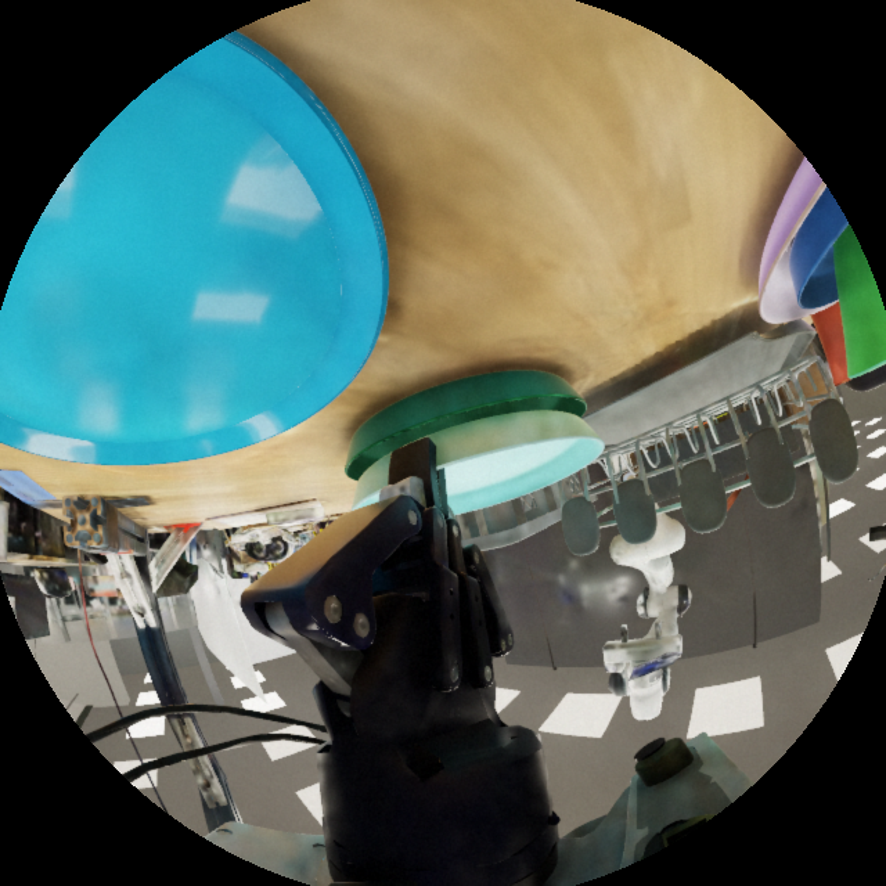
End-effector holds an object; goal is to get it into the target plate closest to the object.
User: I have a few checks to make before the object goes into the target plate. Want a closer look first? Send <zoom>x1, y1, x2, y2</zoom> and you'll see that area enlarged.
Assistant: <zoom>160, 210, 610, 660</zoom>
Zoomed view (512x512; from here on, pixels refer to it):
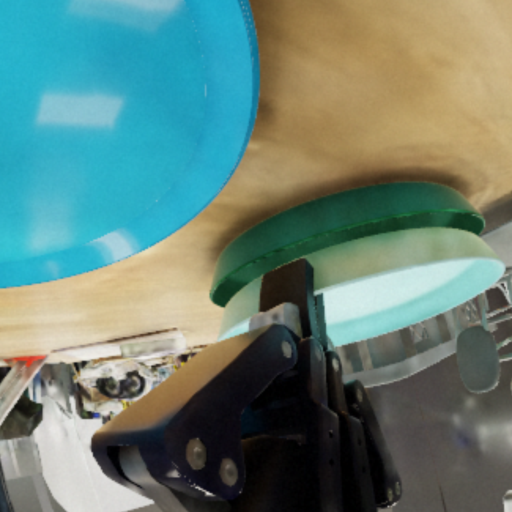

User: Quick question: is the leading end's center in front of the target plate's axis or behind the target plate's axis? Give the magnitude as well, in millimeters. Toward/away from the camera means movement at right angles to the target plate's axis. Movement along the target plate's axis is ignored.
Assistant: Hard to tell from this view: probably between 7.0 mm in front and 15.0 mm behind. A closer look or another angle would help.

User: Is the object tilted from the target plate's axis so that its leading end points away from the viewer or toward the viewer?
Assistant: away
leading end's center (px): (356, 288)
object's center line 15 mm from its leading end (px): (362, 310)
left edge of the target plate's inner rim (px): (224, 307)
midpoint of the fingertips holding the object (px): (294, 273)
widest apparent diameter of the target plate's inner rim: 279 px
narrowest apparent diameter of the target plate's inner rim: 62 px
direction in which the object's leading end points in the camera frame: [-0.23, -0.91, 0.35]
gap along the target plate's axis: 12.3 mm
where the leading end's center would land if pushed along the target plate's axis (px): (351, 271)
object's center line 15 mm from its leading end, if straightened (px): (362, 311)
